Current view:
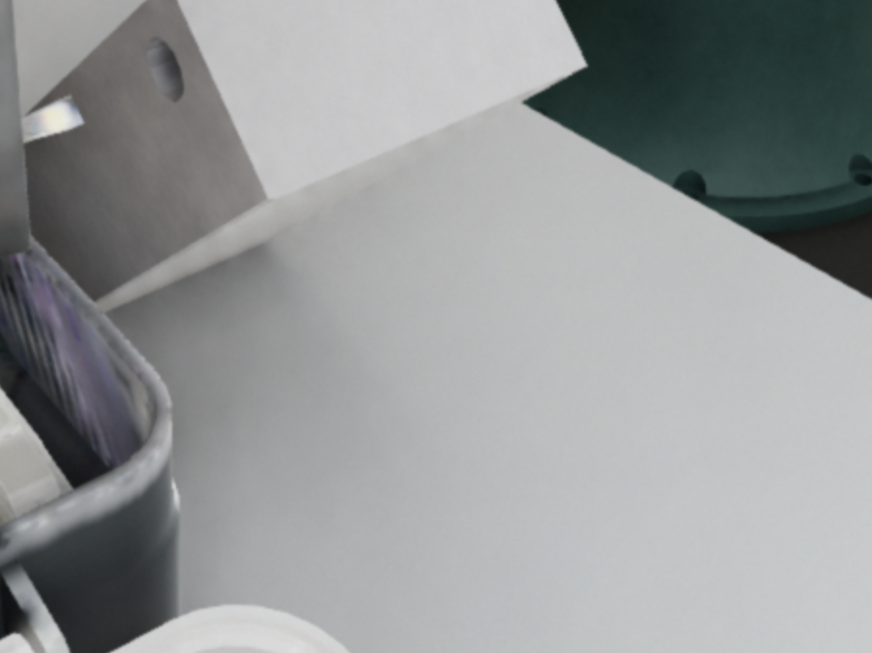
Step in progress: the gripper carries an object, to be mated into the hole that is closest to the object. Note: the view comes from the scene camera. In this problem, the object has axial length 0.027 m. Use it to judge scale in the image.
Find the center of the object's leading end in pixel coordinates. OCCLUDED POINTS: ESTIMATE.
(77, 109)
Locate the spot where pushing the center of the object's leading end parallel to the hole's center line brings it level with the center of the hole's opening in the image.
(155, 78)
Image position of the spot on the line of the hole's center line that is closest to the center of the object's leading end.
(85, 99)
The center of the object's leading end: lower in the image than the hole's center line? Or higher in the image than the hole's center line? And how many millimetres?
Lower, 0.5 mm
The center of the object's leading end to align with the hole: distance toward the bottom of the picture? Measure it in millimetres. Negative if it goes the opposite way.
-0.5
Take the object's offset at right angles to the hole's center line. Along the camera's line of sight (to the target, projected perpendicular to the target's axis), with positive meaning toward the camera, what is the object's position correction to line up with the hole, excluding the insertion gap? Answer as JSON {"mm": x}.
{"mm": 2.7}
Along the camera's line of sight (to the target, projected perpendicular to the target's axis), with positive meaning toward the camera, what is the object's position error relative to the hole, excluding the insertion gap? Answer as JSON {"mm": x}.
{"mm": -2.7}
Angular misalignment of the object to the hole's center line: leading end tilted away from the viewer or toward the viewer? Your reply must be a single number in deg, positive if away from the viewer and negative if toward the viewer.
-19
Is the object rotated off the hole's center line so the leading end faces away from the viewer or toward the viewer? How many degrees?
Toward, 19 degrees
